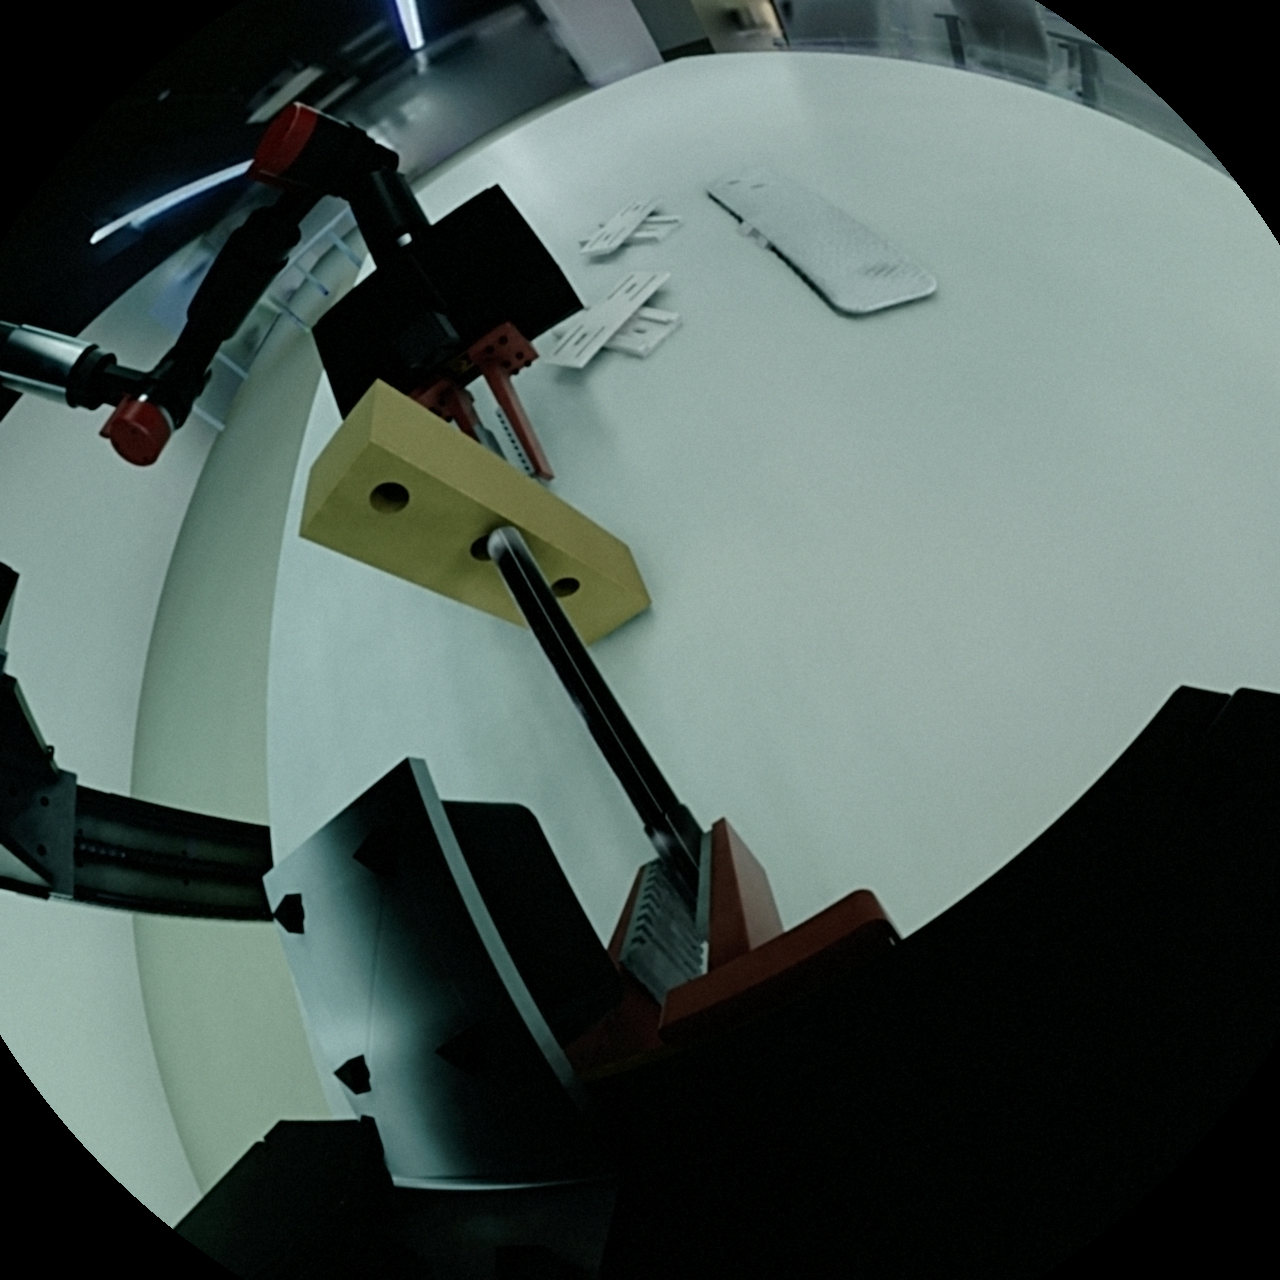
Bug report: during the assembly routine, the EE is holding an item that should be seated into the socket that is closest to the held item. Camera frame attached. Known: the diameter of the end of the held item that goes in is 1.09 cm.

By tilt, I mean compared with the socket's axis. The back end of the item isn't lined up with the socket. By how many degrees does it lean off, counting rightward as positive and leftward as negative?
+13°
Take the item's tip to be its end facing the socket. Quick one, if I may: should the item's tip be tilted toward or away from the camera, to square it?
Away
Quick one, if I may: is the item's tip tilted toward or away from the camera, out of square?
Toward
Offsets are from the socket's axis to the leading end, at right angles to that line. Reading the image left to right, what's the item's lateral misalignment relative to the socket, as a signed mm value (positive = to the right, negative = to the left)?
+4.7 mm
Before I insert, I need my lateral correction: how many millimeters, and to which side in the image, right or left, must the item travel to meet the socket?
4.7 mm, left
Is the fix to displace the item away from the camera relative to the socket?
Yes
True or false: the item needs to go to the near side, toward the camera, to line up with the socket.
False
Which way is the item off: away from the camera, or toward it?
toward
